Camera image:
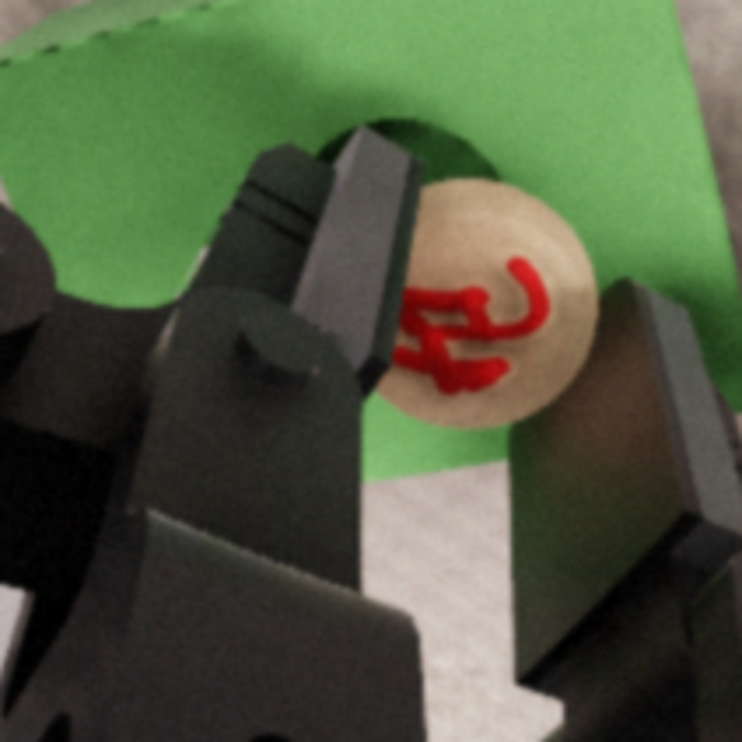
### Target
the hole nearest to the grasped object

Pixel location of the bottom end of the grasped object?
(467, 283)
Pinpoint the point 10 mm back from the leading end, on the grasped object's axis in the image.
(469, 329)
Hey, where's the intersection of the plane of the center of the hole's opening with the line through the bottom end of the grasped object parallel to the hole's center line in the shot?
(482, 208)
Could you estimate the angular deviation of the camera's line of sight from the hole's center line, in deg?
27 deg
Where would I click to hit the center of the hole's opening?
(404, 222)
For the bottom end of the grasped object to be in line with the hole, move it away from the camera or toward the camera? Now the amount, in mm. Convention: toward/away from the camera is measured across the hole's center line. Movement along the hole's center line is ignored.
Away, 4.3 mm
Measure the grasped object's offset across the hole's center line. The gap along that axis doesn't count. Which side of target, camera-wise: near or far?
Near.
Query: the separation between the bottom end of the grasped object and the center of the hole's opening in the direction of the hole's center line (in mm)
18.0 mm
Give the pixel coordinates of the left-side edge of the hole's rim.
(298, 192)
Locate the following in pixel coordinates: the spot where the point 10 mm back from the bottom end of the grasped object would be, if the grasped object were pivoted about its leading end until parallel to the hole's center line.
(457, 333)
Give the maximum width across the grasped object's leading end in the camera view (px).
234 px
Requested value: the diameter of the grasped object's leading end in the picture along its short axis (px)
208 px
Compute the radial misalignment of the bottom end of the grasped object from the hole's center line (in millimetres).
9.4 mm
